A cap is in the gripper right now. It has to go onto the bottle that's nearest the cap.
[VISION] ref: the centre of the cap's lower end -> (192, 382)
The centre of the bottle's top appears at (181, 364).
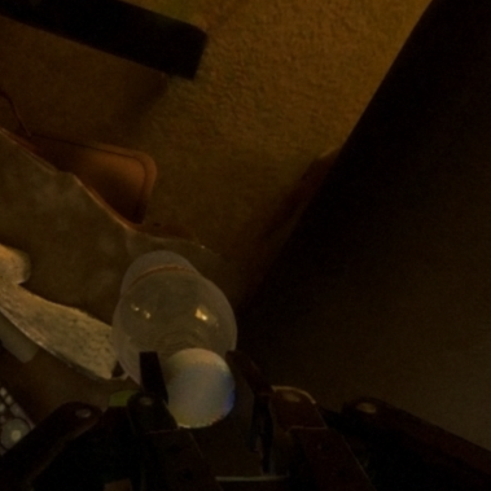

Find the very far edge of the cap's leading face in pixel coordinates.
(201, 412)

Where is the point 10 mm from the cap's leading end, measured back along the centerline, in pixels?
(197, 396)

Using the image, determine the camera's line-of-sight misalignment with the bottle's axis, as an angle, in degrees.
21 degrees

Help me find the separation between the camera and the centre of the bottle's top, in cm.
19.2 cm

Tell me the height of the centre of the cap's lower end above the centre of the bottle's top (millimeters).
20 mm

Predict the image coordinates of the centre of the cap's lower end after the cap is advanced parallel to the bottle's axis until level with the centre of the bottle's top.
(186, 364)

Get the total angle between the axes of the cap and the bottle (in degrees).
9 degrees
